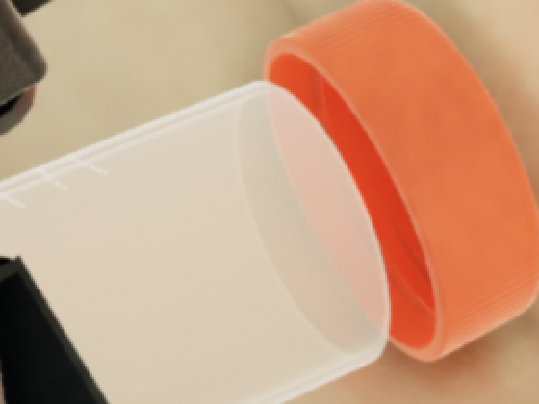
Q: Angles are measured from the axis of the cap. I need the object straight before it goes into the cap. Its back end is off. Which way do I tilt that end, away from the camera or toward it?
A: Away from the camera.
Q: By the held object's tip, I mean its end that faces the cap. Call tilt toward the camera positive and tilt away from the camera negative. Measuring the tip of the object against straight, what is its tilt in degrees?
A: -7°
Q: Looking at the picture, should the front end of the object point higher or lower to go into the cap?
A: higher
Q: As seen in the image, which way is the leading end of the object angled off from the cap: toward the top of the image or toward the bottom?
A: bottom
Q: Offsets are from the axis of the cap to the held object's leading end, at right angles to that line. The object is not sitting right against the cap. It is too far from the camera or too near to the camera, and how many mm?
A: Too far from the camera, by 2.3 mm.
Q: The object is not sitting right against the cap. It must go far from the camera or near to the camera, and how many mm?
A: Near to the camera, by 2.3 mm.
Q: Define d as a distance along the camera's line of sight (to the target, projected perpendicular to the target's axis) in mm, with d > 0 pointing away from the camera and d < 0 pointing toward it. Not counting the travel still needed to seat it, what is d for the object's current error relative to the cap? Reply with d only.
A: 2.3
